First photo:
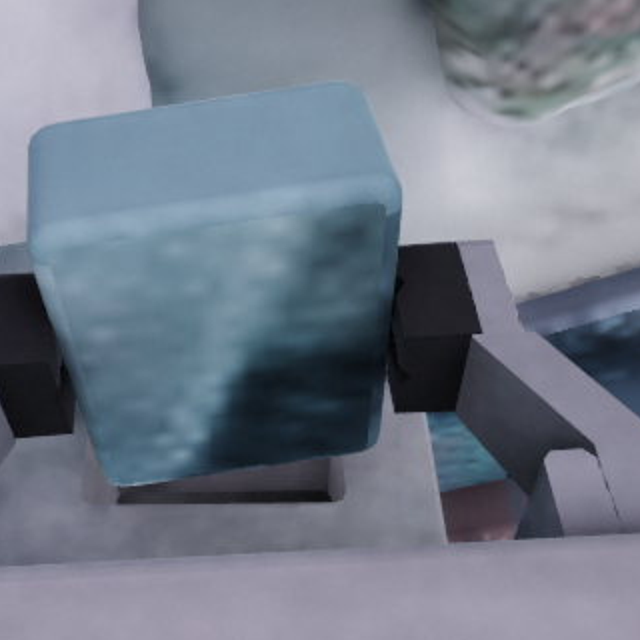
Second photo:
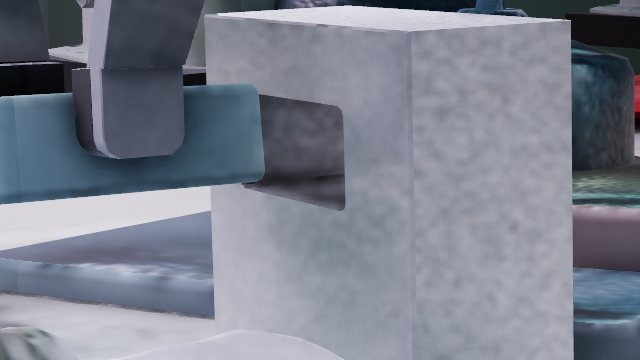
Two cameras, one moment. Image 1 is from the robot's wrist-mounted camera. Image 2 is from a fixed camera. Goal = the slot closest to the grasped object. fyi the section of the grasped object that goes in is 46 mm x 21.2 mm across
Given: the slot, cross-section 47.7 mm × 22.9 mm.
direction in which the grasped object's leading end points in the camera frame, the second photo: [0.85, -0.08, 0.53]
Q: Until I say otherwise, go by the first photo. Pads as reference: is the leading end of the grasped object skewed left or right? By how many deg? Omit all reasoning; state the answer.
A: 1.1 deg right
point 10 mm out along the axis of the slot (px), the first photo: (208, 417)
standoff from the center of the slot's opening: 15.3 mm
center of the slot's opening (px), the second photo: (289, 149)
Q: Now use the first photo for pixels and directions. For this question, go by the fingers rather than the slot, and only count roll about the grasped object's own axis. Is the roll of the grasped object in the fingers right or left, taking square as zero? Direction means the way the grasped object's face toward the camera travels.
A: right
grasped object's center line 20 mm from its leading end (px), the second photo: (137, 141)
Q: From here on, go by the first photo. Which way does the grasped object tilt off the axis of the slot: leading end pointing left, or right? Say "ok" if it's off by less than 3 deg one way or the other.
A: ok
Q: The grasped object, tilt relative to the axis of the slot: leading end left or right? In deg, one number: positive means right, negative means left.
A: +1.5
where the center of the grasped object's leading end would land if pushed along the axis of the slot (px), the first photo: (238, 466)
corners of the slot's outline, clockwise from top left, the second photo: (237, 90), (343, 106), (345, 212), (240, 187)
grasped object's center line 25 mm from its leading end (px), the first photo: (222, 332)
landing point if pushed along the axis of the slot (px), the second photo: (277, 129)
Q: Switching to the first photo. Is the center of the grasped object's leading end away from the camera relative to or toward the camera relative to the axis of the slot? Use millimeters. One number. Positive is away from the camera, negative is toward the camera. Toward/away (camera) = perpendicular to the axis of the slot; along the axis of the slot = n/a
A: -4.4
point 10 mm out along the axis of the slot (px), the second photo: (250, 153)
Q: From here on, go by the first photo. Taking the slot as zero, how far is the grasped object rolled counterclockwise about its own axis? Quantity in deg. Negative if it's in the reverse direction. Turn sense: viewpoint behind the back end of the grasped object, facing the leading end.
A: +7.5
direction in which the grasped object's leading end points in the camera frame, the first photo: [0.11, 0.67, 0.73]
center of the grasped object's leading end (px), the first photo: (234, 419)
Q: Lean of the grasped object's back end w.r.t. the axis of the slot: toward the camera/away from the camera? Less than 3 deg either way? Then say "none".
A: none
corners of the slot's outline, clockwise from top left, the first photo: (91, 398), (336, 393), (346, 502), (78, 505)
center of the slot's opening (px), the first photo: (211, 447)
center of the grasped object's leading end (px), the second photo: (218, 135)
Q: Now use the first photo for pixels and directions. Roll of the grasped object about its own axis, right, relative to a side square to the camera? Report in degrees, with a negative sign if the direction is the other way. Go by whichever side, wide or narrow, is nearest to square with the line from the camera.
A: +1.1
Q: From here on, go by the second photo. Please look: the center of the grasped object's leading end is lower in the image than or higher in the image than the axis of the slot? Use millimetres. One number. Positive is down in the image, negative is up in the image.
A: -4.6
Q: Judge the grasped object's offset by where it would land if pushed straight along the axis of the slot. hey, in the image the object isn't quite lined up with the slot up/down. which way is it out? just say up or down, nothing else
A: up
